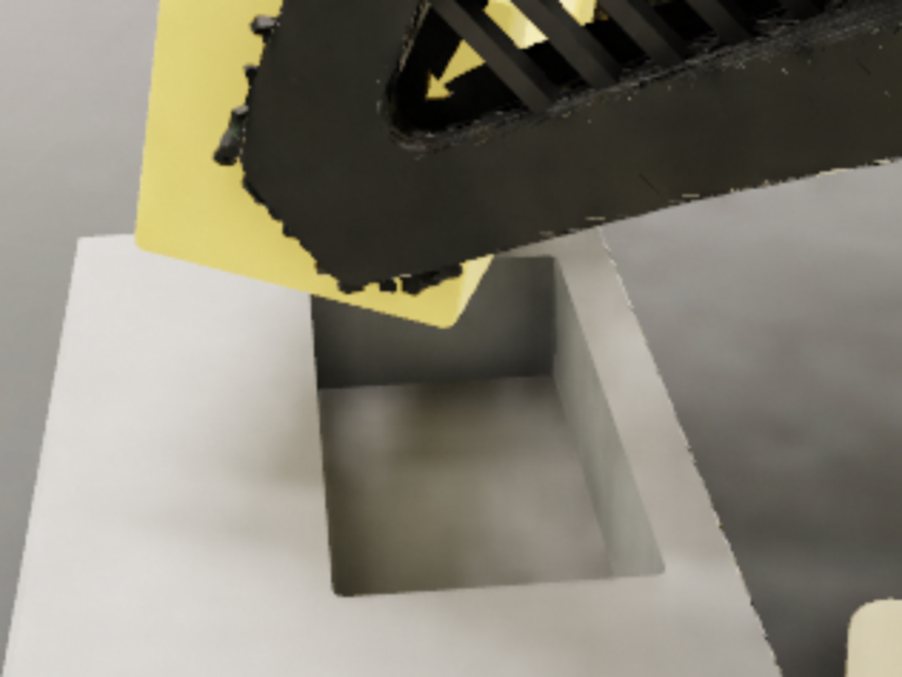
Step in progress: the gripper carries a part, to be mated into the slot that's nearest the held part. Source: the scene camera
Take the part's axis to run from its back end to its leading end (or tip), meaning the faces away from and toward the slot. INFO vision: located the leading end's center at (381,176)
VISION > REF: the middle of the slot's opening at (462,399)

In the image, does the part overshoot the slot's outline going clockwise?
Yes.
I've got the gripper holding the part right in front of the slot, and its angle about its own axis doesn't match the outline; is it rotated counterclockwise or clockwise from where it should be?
It's rotated 20.1° clockwise from where it should be.
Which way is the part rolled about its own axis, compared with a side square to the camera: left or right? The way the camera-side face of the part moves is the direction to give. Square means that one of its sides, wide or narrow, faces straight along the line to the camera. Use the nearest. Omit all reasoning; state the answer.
Left
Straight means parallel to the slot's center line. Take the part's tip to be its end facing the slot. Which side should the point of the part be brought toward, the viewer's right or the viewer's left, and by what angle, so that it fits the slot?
The viewer's right, 9.5°
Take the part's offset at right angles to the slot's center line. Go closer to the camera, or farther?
Closer.
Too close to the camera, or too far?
Too far.
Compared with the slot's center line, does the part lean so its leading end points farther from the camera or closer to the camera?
Closer
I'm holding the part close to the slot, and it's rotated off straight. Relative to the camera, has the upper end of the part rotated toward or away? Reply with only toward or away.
away
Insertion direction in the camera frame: [0.01, 0.90, 0.43]
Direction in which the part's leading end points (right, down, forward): [-0.15, 0.92, 0.36]
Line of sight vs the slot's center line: 56.7°
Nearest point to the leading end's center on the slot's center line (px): (462,196)
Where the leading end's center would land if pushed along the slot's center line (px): (386,376)
